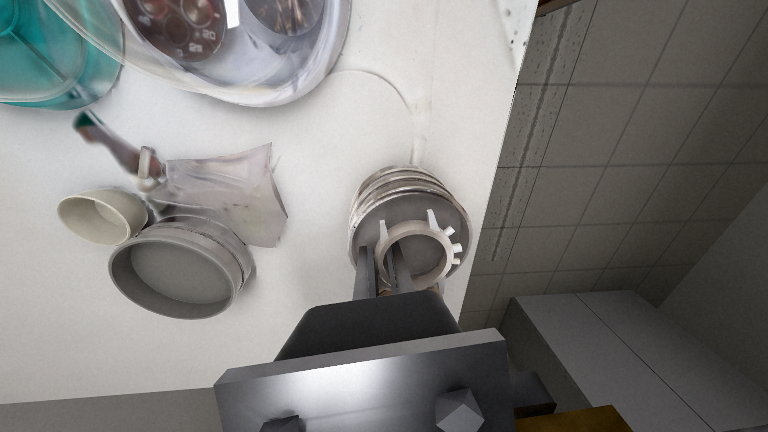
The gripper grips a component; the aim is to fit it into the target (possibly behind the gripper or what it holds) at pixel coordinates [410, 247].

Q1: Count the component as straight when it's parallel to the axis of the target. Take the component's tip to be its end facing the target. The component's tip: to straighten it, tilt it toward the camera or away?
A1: Toward, by 3.3°.
